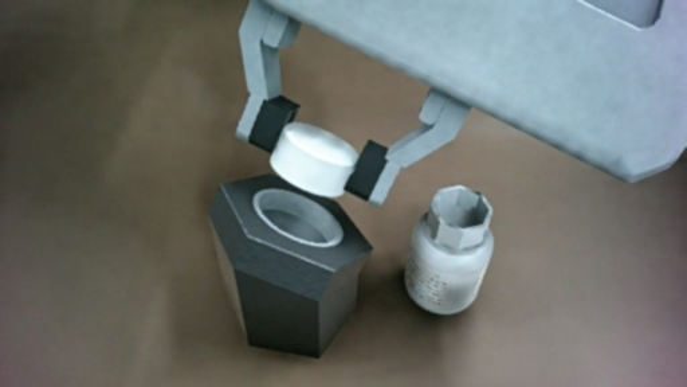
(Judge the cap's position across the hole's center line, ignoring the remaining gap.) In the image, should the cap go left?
No
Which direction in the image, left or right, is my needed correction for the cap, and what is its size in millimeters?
Right, 3.7 mm
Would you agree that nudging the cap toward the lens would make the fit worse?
Yes
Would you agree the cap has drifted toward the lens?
Yes
